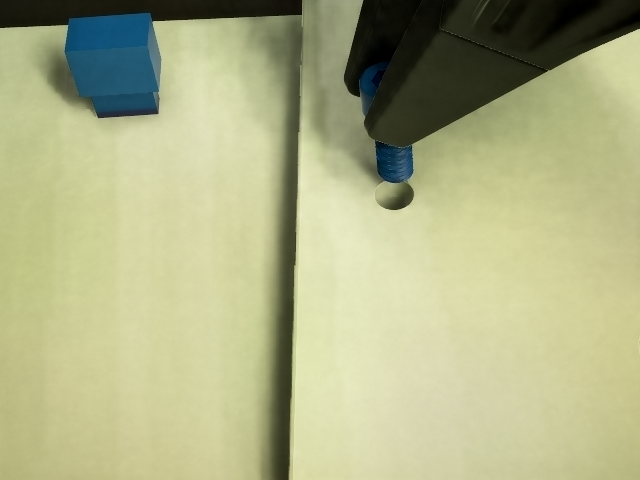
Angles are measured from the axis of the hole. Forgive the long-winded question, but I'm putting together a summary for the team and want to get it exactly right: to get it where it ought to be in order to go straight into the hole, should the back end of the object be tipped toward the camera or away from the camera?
Toward

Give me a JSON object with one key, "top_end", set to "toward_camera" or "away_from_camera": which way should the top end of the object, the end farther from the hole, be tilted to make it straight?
{"top_end": "toward_camera"}

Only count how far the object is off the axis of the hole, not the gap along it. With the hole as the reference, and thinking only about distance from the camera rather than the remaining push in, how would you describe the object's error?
Further from the camera than the target

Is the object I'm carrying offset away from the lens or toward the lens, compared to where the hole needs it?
It's offset away from the lens.
